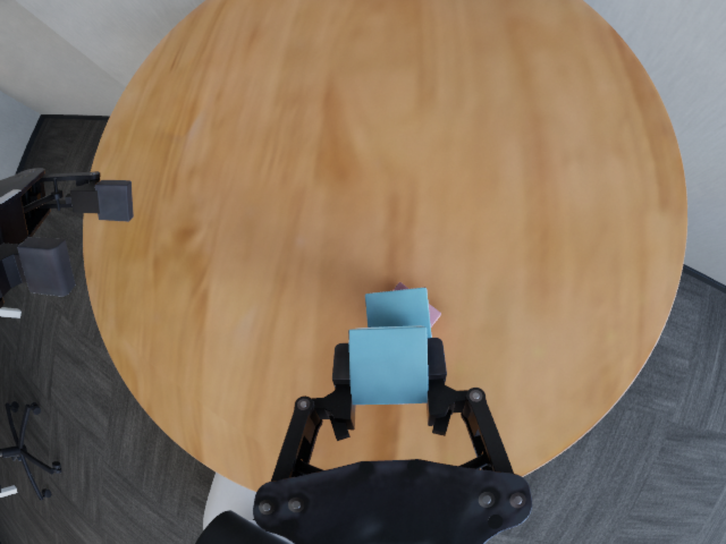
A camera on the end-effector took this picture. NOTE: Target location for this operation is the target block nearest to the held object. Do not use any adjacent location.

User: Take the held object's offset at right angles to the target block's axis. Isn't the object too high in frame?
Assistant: No
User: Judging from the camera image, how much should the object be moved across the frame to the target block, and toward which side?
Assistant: 3.4 mm toward the right
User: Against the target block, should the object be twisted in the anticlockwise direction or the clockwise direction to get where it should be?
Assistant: anticlockwise
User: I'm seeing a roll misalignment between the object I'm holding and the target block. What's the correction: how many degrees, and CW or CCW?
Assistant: 4° CCW
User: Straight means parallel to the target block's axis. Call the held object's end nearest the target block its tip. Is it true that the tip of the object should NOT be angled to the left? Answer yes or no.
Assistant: yes
